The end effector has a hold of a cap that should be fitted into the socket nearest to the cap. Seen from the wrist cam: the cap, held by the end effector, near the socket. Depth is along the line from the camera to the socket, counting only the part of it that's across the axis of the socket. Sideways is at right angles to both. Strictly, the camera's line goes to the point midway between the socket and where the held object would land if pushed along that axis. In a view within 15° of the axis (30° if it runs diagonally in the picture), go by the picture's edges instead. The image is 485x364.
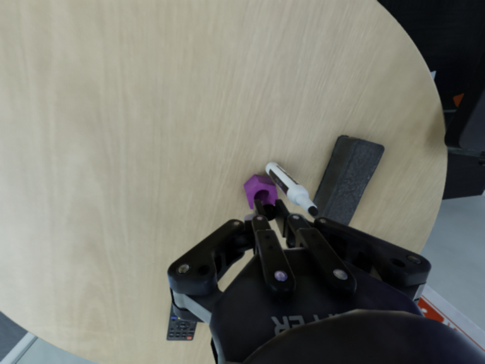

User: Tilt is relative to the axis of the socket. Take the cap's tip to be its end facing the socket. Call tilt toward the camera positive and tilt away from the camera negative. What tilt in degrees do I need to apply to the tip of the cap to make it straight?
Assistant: +13°

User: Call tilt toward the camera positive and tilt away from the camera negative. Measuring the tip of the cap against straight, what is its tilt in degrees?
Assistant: -13°

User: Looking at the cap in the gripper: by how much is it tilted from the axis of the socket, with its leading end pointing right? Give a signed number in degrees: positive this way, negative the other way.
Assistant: 0

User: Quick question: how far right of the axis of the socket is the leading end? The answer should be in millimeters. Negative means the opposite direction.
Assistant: -1.6

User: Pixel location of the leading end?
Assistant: (265, 205)

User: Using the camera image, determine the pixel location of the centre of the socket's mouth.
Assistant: (262, 197)

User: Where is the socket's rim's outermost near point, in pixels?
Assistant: (259, 190)

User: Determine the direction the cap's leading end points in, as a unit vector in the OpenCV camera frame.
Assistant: [-0.01, -0.17, 0.99]

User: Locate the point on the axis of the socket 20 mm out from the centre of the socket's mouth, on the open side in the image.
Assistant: (266, 205)

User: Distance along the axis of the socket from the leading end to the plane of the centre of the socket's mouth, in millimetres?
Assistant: Can't tell exactly at this size: roughly 11 to 33 mm. A closer look would help.

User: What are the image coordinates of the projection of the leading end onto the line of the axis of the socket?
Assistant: (266, 205)

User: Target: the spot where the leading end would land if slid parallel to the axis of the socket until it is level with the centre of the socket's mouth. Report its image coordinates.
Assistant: (261, 198)

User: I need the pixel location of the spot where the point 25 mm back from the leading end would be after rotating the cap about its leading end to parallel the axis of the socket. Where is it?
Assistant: (270, 218)
